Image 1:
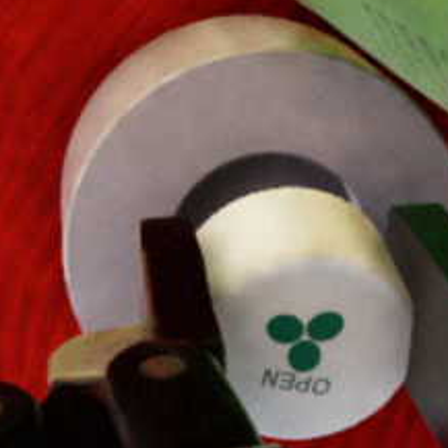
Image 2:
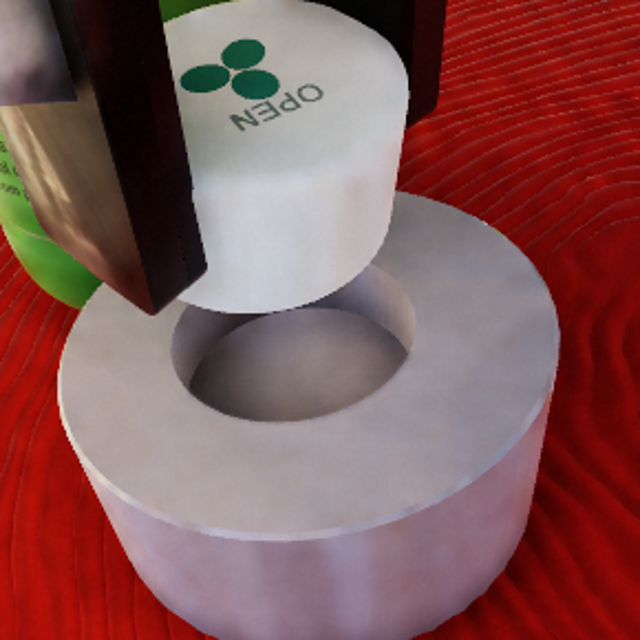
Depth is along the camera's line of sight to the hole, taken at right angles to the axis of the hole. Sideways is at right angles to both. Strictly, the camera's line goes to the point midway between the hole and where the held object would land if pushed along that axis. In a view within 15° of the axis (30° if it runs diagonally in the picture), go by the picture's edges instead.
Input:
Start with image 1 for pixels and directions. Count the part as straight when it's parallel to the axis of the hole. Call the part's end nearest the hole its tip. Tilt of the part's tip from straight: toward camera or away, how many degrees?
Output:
Toward, 10°

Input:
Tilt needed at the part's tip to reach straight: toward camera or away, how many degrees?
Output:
Away, 10°

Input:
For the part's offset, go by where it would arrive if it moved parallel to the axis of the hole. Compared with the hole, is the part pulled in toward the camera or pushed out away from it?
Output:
Pulled in
